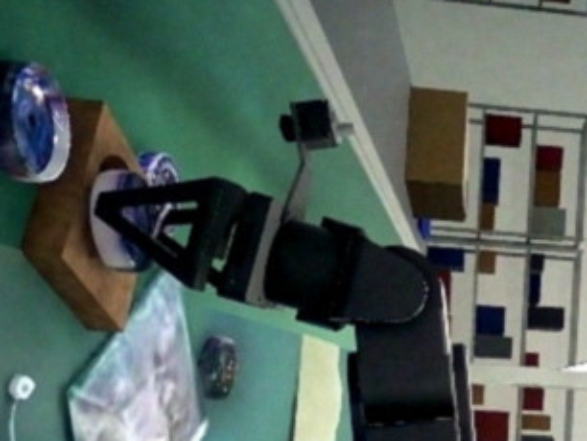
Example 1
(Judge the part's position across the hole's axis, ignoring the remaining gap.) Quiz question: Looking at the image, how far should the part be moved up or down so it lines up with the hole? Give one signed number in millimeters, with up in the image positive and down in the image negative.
+9.4 mm
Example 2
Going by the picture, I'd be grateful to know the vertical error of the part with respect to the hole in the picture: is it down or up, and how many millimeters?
Down, 9.4 mm
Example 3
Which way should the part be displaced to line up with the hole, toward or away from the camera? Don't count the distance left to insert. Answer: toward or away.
away
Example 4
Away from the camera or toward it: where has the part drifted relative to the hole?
Toward it
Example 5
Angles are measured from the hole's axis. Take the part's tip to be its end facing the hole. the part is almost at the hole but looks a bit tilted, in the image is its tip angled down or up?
its tip is angled down.
